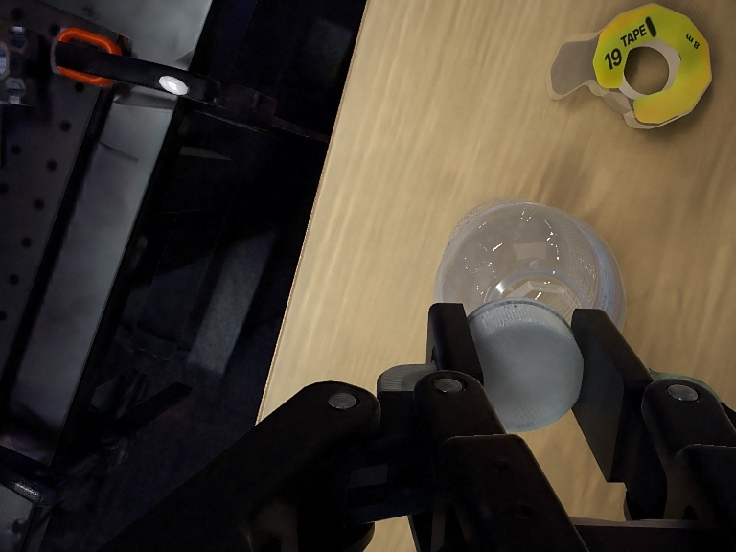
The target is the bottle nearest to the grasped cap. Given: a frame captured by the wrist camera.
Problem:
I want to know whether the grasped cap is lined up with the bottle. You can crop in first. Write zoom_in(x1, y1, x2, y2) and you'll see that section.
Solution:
zoom_in(360, 200, 610, 450)
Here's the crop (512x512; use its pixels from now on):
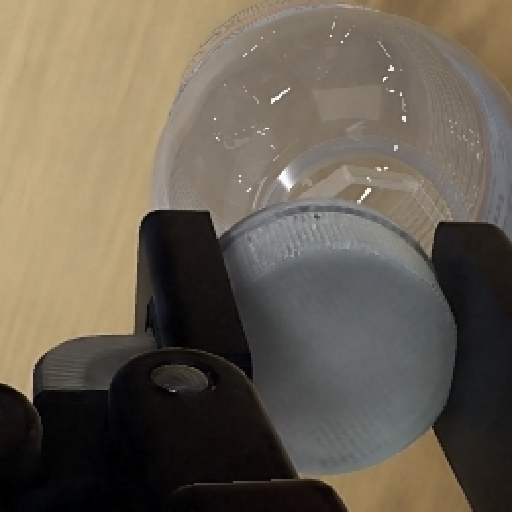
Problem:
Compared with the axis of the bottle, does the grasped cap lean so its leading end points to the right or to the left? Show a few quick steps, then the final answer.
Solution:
Leading end at (310, 315)
10 mm back along its center line: (326, 356)
If it were straight, that would be at (316, 336)
The difference has a component of 10.8 px to the right
At about 9.55 px/mm, that's 10.8 / 9.55 = 1.1 mm
Its tail end leans asin(1.1 / 10) = 6° that way, so its leading end points to the left
So: Left
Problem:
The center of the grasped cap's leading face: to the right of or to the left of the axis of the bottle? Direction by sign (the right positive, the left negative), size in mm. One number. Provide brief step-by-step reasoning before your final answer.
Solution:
Leading end at (310, 315), bottle at (370, 257)
Gap along the axis ≈ 36.2 mm
Pushed straight on, it lands at (295, 254)
Its miss has a component of 74.9 px to the left
Scale that way ≈ 7.49 px/mm
Offset = 74.9 / 7.49 = 10.0 mm
So: -10.0
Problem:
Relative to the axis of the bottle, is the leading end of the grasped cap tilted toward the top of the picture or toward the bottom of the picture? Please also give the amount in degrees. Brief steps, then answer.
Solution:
Leading end at (310, 315)
10 mm back along its center line: (326, 356)
If it were straight, that would be at (316, 336)
The difference has a component of 19.8 px toward the bottom of the picture
At about 9.16 px/mm, that's 19.8 / 9.16 = 2.2 mm
Its tail end leans asin(2.2 / 10) = 13° that way, so its leading end points toward the top of the picture
So: 13° up
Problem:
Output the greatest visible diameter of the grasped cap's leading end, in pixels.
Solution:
259
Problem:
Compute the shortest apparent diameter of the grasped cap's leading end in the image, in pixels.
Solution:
229
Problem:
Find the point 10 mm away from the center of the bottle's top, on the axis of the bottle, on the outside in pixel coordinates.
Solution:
(377, 271)
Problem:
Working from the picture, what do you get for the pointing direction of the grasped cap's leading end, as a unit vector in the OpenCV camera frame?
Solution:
[0.02, -0.34, 0.94]
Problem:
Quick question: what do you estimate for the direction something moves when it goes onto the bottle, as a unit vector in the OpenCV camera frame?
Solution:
[0.13, -0.12, 0.98]
